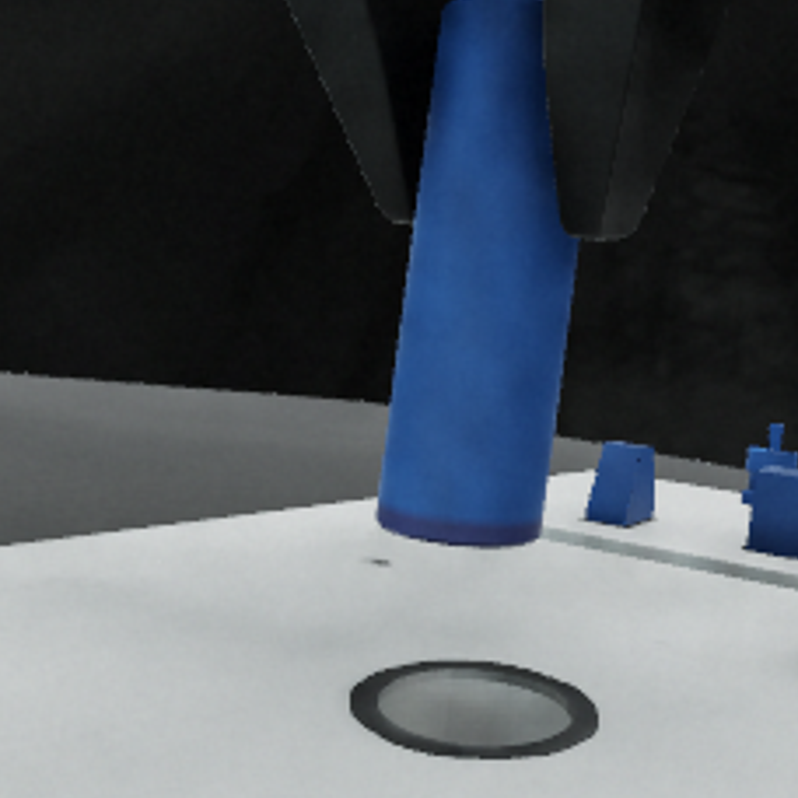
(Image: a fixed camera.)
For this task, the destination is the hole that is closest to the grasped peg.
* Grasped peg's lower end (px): (458, 530)
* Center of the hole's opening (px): (477, 703)
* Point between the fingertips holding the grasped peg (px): (493, 229)
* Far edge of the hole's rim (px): (479, 669)
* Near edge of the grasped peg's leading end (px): (454, 547)
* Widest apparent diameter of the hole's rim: 197 px
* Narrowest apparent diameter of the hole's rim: 75 px
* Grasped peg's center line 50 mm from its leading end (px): (525, 26)
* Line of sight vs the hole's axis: 69.2°
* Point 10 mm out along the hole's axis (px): (492, 590)
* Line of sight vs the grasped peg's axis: 79.0°
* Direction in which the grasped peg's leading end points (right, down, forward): [-0.13, 0.99, -0.02]
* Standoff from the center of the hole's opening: 13.4 mm
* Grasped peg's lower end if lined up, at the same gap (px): (497, 551)
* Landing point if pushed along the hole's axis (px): (440, 668)
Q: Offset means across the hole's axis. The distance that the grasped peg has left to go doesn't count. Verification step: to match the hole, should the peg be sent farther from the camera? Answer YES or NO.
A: NO
